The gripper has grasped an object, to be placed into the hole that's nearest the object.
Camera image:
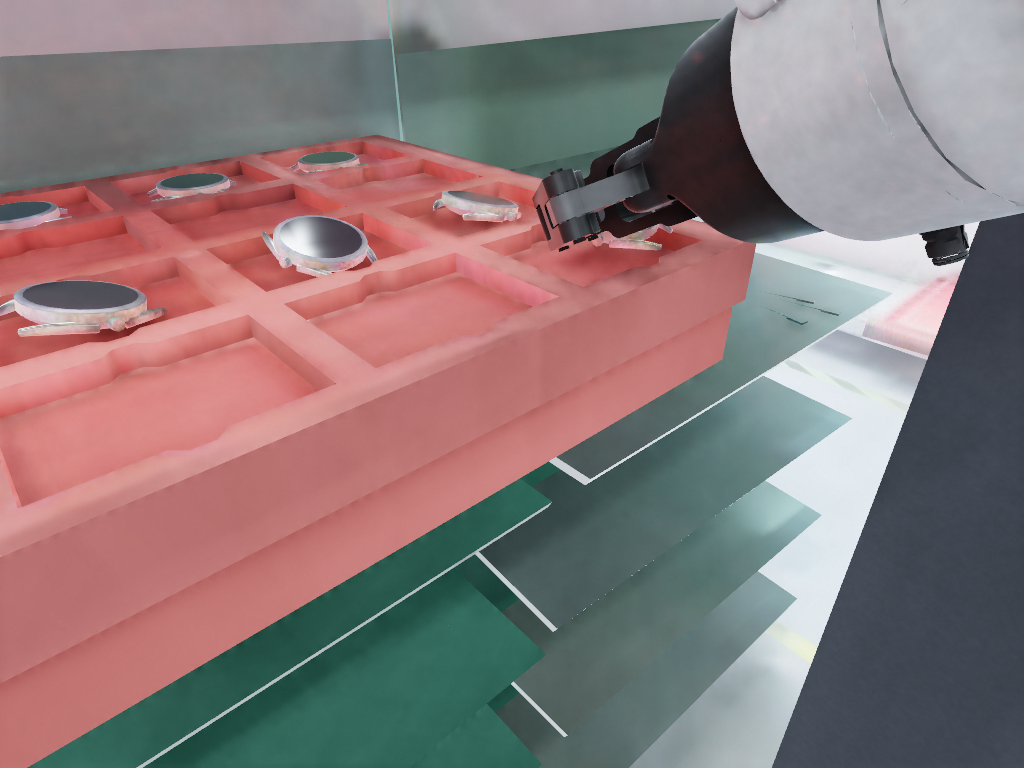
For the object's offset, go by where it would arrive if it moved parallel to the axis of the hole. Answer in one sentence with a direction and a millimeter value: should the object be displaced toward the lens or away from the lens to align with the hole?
It should be displaced 8 mm toward the lens.
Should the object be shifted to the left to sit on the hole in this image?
Yes
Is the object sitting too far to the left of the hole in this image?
No
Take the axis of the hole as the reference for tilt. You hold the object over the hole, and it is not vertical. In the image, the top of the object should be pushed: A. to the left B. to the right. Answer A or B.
A
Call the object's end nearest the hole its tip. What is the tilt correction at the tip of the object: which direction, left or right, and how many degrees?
Right, 3.3°
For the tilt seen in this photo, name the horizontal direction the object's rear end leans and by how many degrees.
Right, 3.3°
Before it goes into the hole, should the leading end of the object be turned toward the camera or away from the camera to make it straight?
toward
